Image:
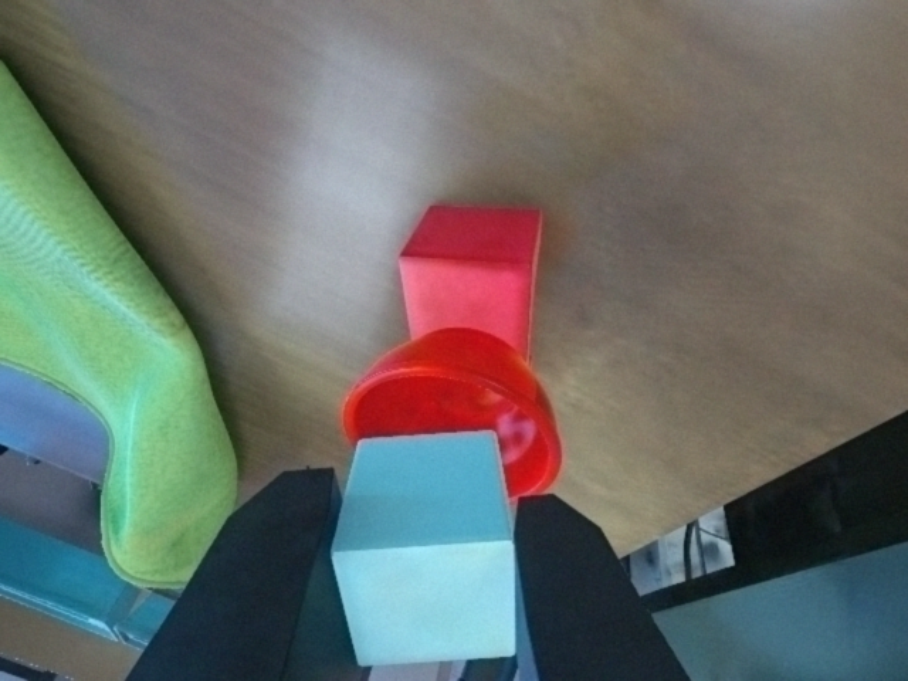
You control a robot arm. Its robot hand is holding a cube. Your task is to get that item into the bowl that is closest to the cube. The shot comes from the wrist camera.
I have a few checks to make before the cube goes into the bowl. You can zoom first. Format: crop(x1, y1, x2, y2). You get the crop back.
crop(230, 161, 750, 681)
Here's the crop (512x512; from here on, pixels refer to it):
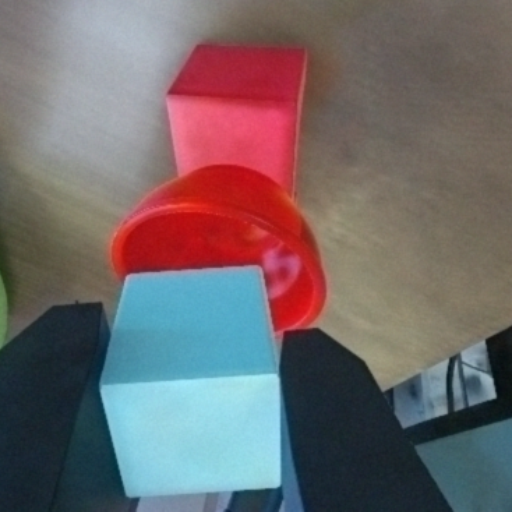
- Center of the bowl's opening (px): [213, 283]
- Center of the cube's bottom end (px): [199, 320]
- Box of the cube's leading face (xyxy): [126, 261, 264, 372]
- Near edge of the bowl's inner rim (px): [232, 218]
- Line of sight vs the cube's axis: 42.5°
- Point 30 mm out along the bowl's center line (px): [172, 430]
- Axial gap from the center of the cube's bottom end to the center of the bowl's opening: 13.8 mm
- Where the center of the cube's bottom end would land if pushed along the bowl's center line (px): [216, 260]
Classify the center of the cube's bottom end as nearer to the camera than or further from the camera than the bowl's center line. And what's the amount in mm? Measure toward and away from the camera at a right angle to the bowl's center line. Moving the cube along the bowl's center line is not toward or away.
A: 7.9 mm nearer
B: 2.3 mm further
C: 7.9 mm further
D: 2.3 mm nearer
A
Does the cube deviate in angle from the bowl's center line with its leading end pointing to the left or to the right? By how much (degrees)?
10.7° left
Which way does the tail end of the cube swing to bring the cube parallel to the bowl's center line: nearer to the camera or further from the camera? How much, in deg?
18.7° further
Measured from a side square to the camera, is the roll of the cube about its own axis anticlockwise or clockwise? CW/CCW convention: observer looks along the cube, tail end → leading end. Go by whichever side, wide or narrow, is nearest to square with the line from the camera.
Anticlockwise
